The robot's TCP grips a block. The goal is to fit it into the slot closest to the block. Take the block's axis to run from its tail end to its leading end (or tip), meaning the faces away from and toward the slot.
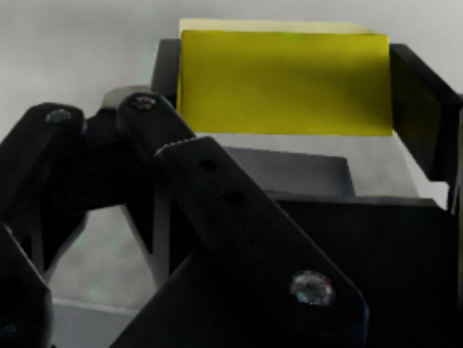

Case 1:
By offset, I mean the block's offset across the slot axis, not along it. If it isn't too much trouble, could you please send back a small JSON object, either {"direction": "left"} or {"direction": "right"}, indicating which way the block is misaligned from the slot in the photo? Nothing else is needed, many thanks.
{"direction": "right"}

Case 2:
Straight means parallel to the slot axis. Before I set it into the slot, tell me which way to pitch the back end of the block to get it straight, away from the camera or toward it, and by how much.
Toward the camera by 17.4°

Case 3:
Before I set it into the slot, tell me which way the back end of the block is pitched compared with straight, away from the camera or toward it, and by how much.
Away from the camera by 17.4°

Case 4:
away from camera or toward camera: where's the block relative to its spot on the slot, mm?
toward camera, 7.2 mm
